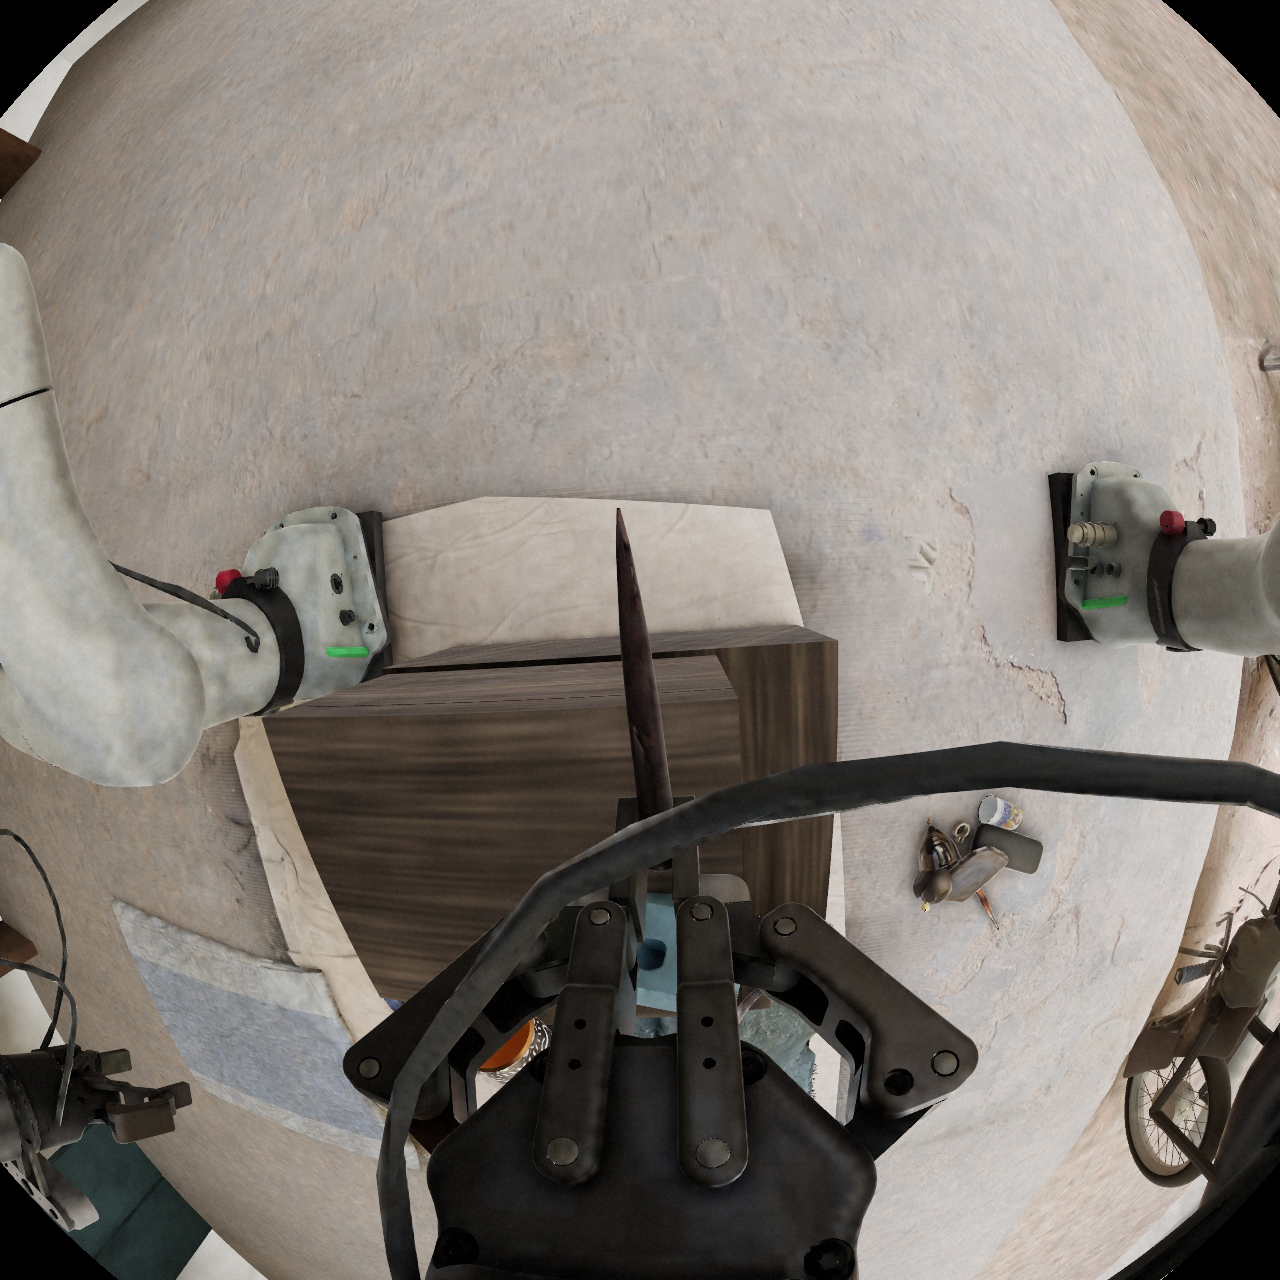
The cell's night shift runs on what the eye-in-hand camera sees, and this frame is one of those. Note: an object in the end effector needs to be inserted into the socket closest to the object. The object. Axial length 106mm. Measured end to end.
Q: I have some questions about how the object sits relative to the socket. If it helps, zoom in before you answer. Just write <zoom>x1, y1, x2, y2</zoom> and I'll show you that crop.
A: <zoom>530, 720, 880, 1070</zoom>
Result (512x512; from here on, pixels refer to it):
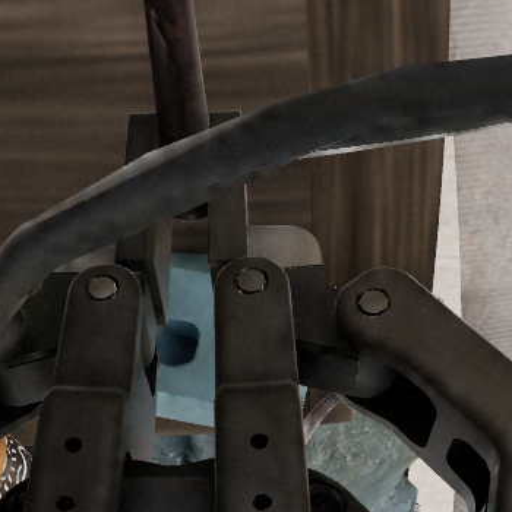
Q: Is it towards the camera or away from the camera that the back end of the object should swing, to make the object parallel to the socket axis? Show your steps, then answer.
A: If it were straight, the object would be seen about 32° from end-on
It's seen about 42° from end-on
Its back end leans 42 - 32 = 10° away from the camera, so its leading end points towards the camera
Answer: Towards
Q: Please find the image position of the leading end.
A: (193, 202)
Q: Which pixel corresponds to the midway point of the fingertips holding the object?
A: (188, 146)
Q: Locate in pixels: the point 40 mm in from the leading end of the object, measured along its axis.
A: (175, 56)
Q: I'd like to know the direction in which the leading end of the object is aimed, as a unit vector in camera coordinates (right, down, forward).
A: [0.11, 0.89, 0.44]
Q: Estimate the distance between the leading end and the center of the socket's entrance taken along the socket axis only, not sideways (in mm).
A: 78.2 mm
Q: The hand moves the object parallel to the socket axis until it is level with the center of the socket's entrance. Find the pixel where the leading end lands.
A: (210, 342)
